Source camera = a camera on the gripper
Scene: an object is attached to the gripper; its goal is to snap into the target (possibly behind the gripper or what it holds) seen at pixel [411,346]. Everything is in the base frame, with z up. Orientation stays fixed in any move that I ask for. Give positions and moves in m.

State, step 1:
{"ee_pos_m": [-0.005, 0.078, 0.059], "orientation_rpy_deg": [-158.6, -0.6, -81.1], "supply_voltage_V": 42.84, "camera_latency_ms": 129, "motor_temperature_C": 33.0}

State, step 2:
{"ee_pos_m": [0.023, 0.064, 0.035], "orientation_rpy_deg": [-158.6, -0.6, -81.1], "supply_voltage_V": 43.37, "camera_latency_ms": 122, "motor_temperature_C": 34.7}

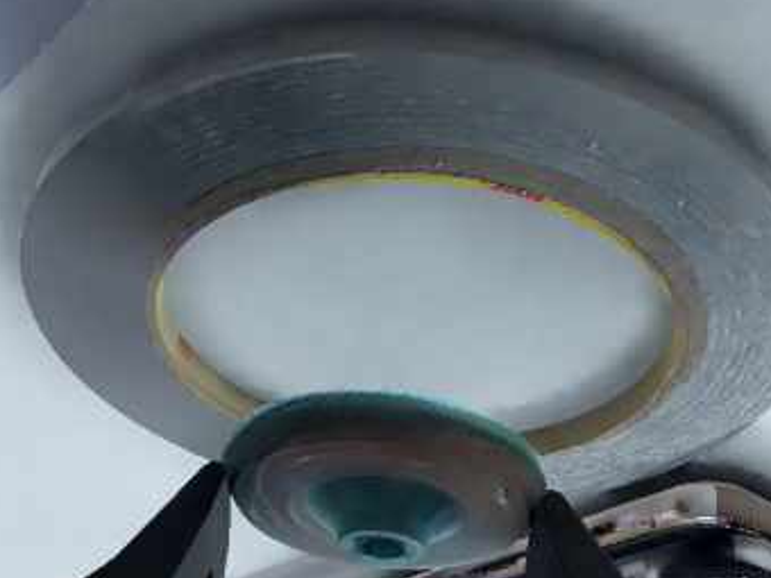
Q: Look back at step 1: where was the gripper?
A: [-0.005, 0.078, 0.059]
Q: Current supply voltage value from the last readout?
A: 43.37 V
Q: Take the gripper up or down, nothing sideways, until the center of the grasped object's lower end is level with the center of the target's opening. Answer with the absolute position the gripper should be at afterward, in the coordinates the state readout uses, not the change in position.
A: [0.023, 0.064, 0.011]
